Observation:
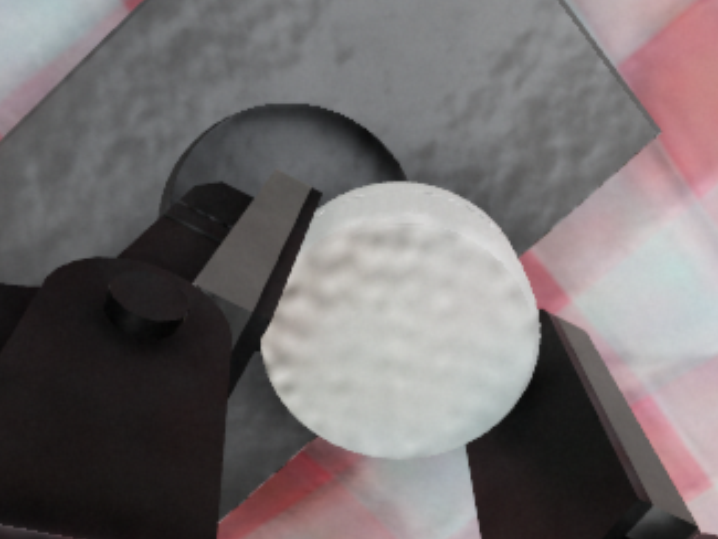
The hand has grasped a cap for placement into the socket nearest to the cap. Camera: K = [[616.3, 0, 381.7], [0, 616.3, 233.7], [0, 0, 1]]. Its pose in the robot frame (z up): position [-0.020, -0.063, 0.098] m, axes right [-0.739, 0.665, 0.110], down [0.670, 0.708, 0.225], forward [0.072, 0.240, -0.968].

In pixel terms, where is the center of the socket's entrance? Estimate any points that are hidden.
[291, 234]
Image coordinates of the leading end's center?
[398, 300]
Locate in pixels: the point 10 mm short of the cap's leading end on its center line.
[399, 335]
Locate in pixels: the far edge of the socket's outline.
[313, 352]
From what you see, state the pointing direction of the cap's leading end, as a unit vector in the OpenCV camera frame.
[0.01, -0.34, 0.94]
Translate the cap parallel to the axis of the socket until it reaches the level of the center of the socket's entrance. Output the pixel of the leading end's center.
[389, 279]
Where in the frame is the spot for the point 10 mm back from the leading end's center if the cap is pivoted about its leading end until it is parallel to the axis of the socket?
[408, 326]
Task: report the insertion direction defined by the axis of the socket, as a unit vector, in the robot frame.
[0.00, 0.00, -1.00]
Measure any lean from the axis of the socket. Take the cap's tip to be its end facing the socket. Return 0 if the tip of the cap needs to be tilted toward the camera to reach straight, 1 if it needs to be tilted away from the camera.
1
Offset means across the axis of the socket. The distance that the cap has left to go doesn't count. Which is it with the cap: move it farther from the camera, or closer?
Move it closer to the camera, 10.0 mm.
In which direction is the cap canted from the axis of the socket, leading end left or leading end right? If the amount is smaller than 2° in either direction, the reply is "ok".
right
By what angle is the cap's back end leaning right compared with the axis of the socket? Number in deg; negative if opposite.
-8
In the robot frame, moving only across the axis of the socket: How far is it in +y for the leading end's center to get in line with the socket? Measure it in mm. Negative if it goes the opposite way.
-16.1
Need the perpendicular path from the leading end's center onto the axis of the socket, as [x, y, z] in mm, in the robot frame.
[6.3, -16.1, 0.0]
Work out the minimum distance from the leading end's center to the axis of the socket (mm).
17.3 mm
